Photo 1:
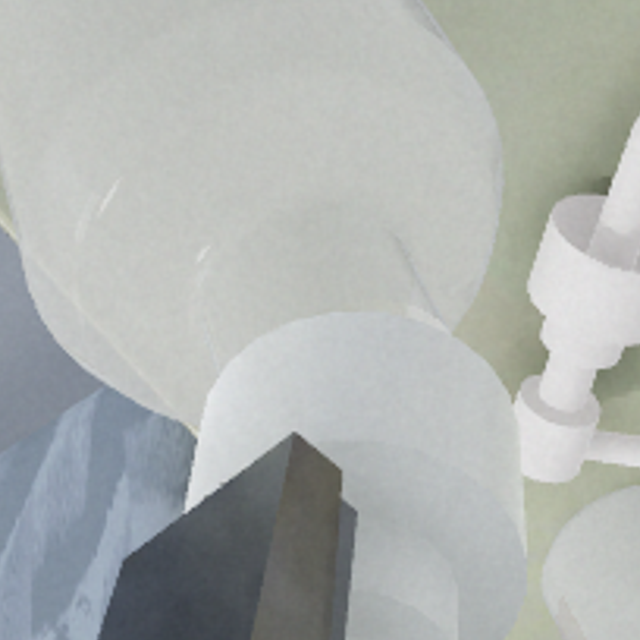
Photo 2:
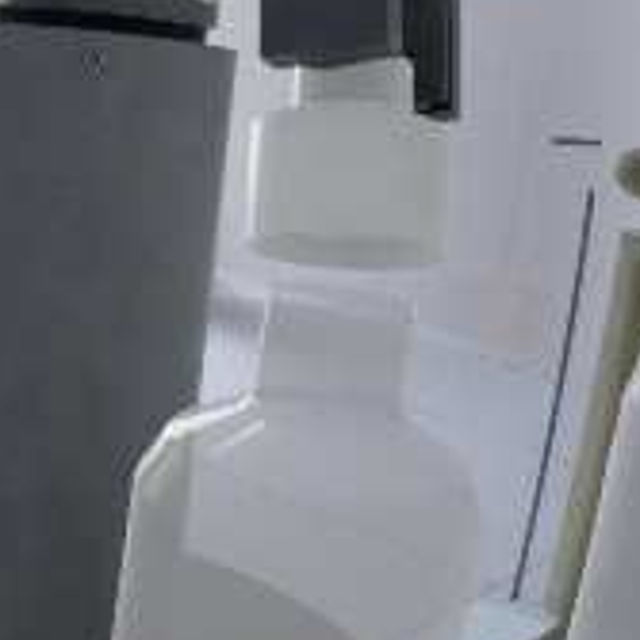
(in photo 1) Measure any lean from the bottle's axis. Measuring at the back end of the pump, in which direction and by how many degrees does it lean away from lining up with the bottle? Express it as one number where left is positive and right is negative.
+19°
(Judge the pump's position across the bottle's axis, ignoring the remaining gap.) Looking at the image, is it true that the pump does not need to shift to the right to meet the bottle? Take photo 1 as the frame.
No
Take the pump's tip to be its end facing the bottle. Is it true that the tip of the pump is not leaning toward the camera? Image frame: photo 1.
Yes
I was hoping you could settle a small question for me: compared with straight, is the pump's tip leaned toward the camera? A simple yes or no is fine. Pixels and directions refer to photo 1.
No
